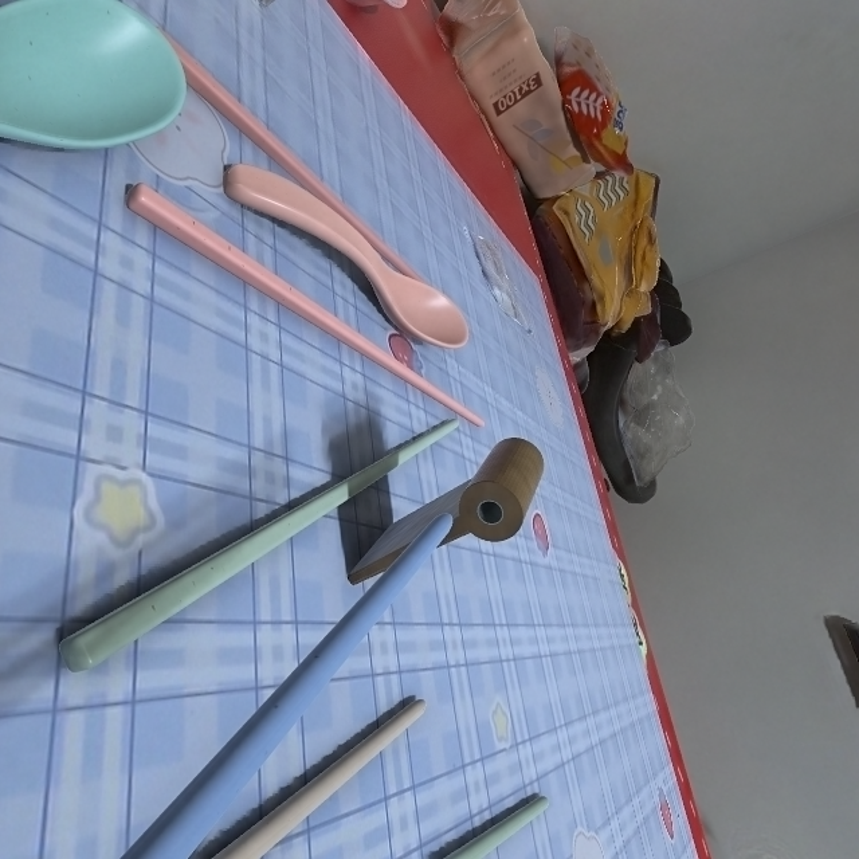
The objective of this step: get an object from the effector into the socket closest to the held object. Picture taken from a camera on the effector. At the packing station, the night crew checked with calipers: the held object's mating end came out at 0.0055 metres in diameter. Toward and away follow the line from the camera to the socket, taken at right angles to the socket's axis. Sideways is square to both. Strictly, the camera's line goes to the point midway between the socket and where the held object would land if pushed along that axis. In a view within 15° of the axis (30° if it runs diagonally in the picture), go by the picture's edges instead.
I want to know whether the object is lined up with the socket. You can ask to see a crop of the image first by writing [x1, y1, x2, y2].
[350, 410, 520, 580]
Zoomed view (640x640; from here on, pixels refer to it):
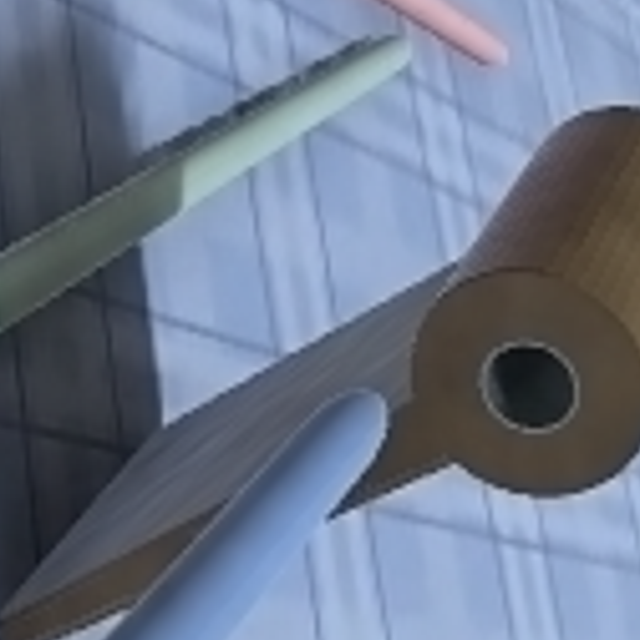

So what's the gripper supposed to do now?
Swing the object's tail end 4° to the right and 4° toward the viewer, pivoting on its leading end. Shift the object 9.4 mm to the right and 2.9 mm away from the viewer. Then slide it straight in.

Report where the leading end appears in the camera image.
(374, 399)

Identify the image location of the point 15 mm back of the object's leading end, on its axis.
(286, 501)

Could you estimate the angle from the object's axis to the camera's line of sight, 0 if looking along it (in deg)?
36

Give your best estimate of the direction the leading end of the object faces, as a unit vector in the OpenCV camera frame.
[0.41, -0.32, 0.85]

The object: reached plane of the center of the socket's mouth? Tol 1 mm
No

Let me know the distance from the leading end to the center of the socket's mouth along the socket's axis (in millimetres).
18.5

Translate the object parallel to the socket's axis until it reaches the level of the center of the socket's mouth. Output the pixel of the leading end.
(443, 297)

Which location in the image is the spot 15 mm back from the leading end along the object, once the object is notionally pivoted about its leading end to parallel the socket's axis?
(306, 500)

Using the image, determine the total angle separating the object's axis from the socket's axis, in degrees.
6
